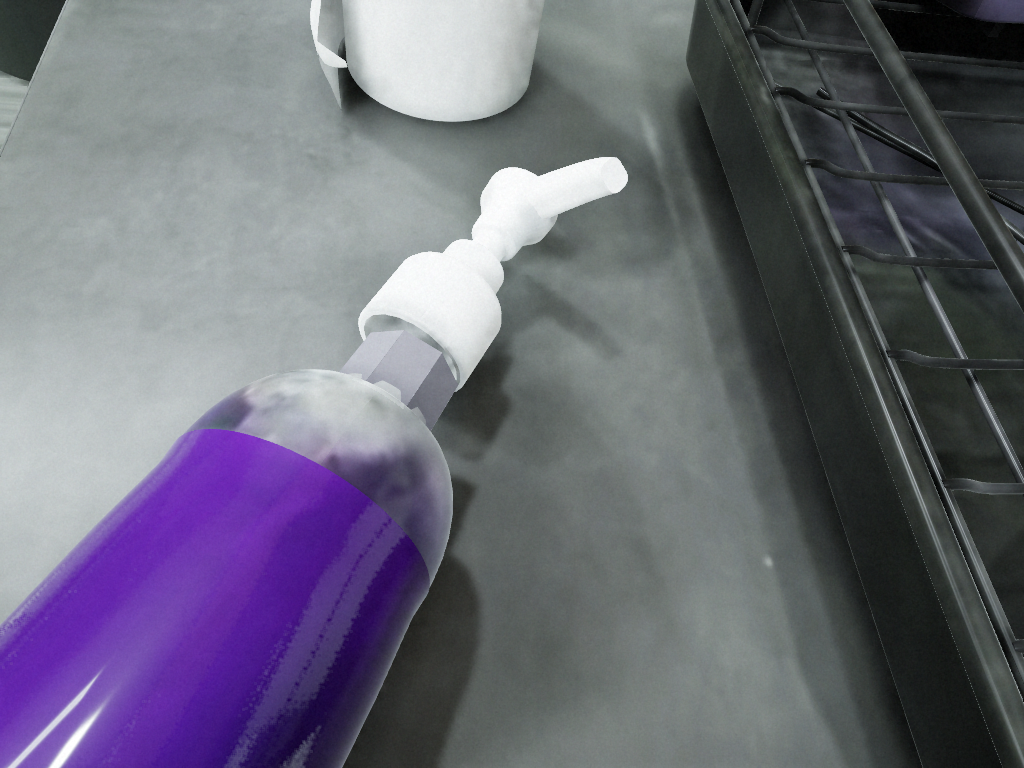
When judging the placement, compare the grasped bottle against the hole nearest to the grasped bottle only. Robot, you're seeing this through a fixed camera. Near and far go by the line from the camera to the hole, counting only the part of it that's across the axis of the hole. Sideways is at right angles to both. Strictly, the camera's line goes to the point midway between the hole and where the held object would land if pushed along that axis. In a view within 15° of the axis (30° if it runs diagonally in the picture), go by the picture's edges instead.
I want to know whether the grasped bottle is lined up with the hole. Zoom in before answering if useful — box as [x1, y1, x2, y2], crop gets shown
[120, 220, 620, 720]
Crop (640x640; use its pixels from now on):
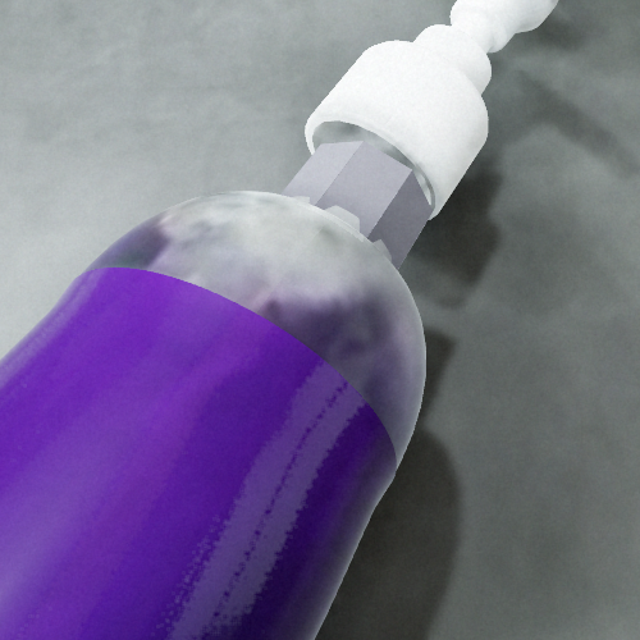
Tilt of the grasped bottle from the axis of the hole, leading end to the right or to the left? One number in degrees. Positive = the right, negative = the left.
-1
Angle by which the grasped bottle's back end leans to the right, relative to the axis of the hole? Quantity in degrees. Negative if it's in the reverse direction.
1
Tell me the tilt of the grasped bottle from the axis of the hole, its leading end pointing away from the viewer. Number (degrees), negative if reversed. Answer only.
11
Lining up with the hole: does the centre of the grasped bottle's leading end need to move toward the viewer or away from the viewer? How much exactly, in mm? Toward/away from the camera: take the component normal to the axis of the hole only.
away, 5.4 mm
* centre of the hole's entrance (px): (371, 171)
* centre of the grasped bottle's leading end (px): (370, 192)
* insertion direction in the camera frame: [0.45, -0.74, 0.50]
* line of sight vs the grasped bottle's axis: 53°
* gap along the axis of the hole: 6.0 mm
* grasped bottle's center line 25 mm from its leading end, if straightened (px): (280, 317)
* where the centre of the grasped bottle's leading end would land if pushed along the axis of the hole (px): (389, 165)
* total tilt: 11°
